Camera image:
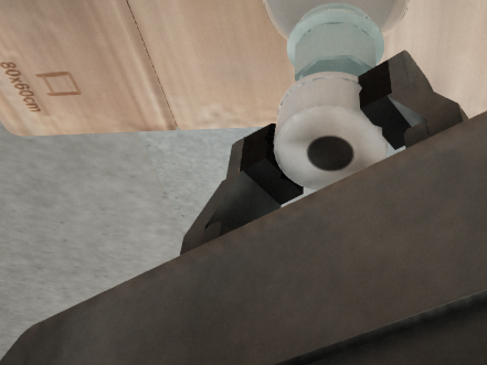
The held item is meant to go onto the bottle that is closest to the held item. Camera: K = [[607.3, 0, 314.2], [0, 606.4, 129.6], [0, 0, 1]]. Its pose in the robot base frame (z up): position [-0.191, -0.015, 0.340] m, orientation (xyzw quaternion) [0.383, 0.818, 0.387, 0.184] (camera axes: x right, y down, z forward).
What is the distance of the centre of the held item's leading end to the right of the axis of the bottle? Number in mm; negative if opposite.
-1.7
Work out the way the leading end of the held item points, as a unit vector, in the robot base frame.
[0.13, 0.16, -0.98]
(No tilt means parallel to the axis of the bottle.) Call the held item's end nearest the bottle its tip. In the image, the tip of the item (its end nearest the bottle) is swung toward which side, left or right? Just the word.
right
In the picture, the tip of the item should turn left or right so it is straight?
left
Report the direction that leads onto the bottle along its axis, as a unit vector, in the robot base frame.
[0.00, 0.00, -1.00]
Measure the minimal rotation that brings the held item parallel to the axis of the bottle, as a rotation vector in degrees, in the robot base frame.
[-9, 8, 0]
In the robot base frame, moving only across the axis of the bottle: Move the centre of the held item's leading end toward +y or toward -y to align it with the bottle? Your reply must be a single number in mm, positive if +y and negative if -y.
-0.5
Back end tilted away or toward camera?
toward
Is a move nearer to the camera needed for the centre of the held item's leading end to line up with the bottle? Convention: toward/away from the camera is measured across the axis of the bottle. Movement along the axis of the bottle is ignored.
Yes
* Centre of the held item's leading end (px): [331, 115]
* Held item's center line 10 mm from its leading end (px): [330, 136]
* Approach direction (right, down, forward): [0.00, -0.77, 0.63]
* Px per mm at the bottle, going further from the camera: 2.3
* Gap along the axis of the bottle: 9.6 mm
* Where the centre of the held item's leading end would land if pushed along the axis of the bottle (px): [331, 91]
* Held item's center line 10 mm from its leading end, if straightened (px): [332, 141]
